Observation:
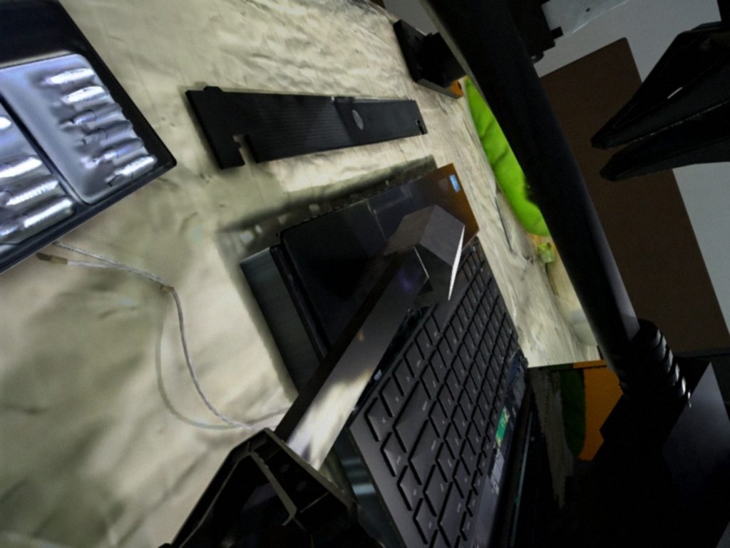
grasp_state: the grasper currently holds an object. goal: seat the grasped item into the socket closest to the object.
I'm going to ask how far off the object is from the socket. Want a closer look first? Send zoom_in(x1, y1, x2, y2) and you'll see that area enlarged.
zoom_in(310, 190, 500, 380)
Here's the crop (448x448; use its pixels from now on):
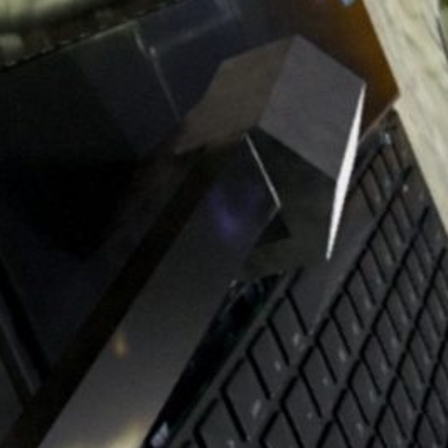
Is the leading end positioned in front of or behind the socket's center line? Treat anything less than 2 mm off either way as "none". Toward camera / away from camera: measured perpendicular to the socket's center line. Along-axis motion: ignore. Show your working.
Leading end at (246, 173), socket at (251, 207)
Gap along the axis ≈ 7.5 mm
Pushed straight in, it lands at (253, 154)
Its miss has a component of 50.7 px toward the viewer
Scale that way ≈ 4.32 px/mm
Offset = 50.7 / 4.32 = 11.7 mm
So: in front
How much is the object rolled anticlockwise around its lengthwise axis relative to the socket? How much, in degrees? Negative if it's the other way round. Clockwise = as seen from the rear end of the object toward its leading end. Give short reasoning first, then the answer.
Across its leading end, its midline runs from (226, 136) to (264, 208)
Matched to the socket, that would run from (226, 136) to (265, 208)
So it's rolled about 1° clockwise
So: -1
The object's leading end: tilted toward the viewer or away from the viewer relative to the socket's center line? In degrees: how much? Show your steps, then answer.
If it were straight, the object would be seen about 32° from end-on
It's seen about 41° from end-on
Its rear end leans 41 - 32 = 9° away from the viewer, so its leading end points toward the viewer
So: toward, 9°
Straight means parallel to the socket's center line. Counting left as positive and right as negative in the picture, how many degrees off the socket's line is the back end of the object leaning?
7°
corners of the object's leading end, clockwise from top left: (208, 141), (245, 132), (283, 205), (246, 212)
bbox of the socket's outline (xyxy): [208, 162, 293, 250]
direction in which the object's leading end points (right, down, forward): [0.42, -0.58, 0.70]
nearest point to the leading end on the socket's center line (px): (243, 227)
